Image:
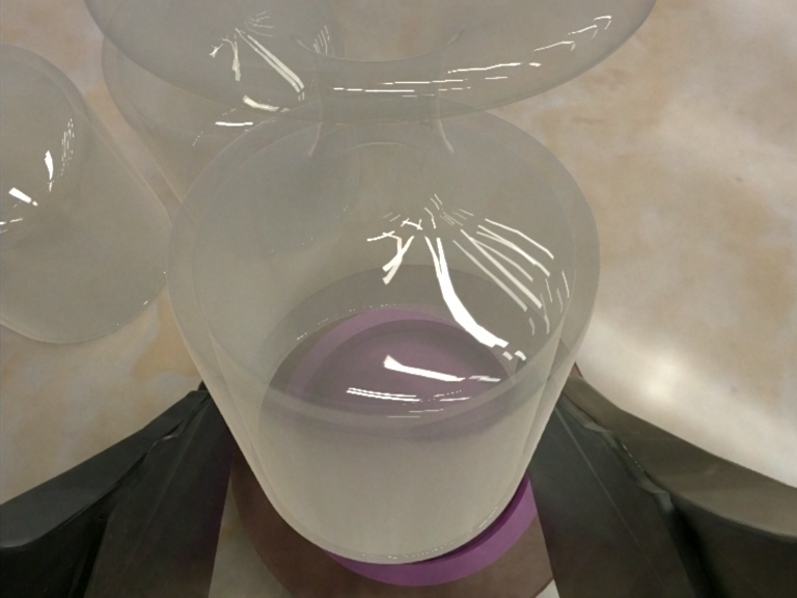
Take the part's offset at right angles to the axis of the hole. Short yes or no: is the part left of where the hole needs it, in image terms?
Yes
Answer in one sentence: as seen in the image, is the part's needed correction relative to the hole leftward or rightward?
Its needed correction is rightward.
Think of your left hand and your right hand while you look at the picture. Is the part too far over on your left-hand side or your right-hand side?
It's too far over on the left-hand side.
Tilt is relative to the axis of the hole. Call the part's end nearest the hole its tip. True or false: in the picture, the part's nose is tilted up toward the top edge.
False
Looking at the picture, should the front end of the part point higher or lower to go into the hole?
higher
